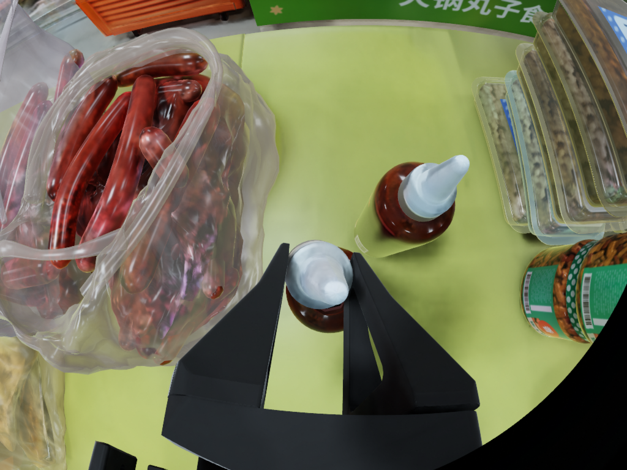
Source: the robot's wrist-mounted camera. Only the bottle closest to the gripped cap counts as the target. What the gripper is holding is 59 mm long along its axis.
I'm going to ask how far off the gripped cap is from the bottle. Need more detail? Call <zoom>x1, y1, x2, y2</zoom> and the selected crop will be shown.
<zoom>250, 200, 400, 350</zoom>
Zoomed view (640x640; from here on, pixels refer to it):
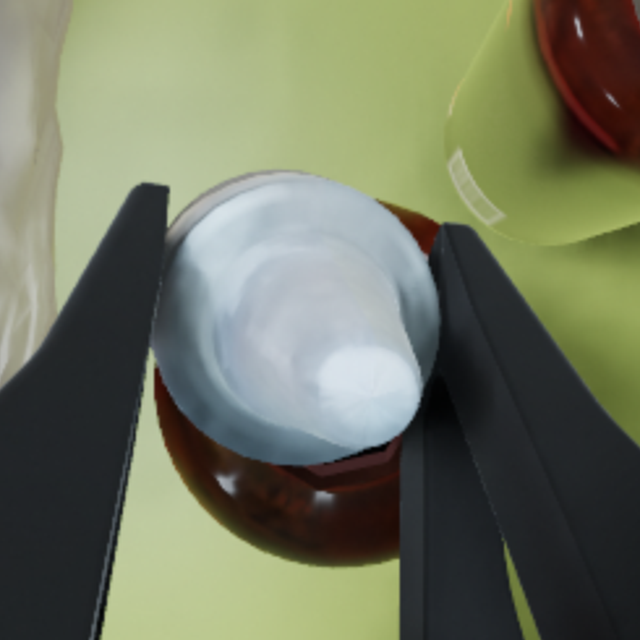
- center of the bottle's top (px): (336, 388)
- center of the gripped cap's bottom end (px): (276, 301)
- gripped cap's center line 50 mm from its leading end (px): (351, 379)
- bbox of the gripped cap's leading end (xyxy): [144, 170, 406, 430]
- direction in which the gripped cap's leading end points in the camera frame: [-0.10, 0.00, 0.99]
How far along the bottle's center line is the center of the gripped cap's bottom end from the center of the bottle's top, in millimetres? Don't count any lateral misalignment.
Unclear from nearly end-on: probably 2 to 18 mm. A look from the side would settle it.
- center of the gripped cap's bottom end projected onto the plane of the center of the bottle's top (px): (280, 304)
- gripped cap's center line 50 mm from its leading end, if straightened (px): (232, 270)
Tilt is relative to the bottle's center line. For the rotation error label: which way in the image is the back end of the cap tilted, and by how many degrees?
Right, 9°
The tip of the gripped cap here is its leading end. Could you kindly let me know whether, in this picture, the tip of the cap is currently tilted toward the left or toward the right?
The tip is tilted toward the left.
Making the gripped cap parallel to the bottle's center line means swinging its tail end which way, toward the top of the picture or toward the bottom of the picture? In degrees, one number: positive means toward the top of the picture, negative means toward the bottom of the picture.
9
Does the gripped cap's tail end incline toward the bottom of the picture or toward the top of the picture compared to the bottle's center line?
down
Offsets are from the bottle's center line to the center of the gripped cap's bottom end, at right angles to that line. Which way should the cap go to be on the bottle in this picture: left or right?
right
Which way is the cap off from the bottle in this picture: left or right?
left
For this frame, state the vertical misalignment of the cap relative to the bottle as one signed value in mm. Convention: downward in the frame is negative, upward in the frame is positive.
+9.3 mm
